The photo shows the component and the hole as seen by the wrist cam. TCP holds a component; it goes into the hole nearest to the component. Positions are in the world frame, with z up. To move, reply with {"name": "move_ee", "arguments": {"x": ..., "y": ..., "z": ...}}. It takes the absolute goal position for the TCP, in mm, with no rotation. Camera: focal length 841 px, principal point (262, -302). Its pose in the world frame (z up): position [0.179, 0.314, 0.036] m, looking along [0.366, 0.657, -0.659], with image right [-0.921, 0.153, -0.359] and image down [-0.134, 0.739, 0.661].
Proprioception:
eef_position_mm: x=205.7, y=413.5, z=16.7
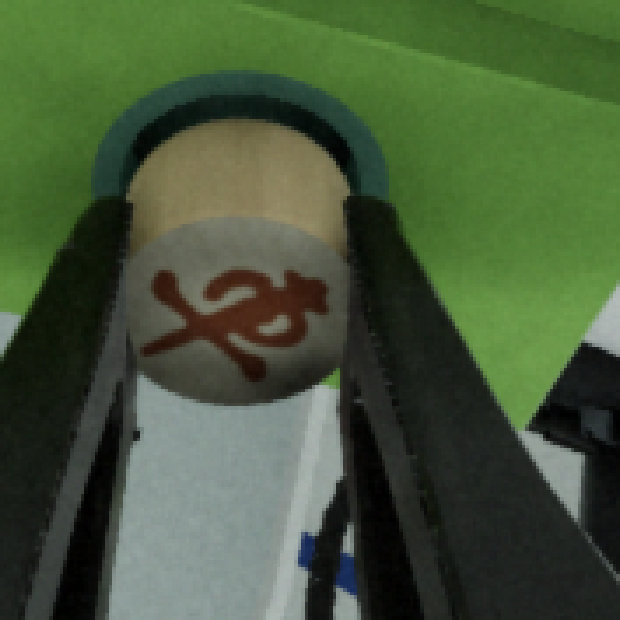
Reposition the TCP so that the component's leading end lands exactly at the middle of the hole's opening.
{"name": "move_ee", "arguments": {"x": 206.8, "y": 415.4, "z": 14.7}}

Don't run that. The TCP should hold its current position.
{"name": "move_ee", "arguments": {"x": 205.7, "y": 413.5, "z": 16.7}}
